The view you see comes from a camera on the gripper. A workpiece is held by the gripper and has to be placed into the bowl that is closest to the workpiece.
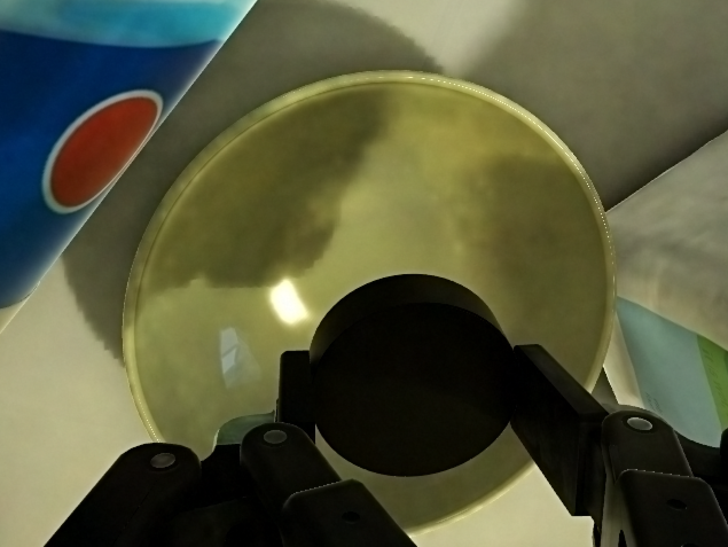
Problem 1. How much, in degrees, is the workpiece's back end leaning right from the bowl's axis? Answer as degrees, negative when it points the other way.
-7
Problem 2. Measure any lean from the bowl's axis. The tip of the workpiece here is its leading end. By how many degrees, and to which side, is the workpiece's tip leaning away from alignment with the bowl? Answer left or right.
7 degrees, right
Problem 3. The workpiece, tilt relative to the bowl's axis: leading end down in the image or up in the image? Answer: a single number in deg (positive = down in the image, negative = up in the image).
-7
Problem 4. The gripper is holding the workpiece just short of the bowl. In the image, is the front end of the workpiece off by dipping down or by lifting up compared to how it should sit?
up
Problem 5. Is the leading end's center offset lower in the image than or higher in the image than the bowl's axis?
Higher
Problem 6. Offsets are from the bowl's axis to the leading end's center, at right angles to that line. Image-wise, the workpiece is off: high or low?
High
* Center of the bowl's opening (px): [383, 330]
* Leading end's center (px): [405, 360]
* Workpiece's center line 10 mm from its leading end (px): [412, 384]
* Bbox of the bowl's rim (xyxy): [134, 81, 607, 537]
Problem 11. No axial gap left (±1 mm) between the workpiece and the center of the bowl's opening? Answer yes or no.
No
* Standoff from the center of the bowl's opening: 19.9 mm
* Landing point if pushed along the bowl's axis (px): [384, 327]
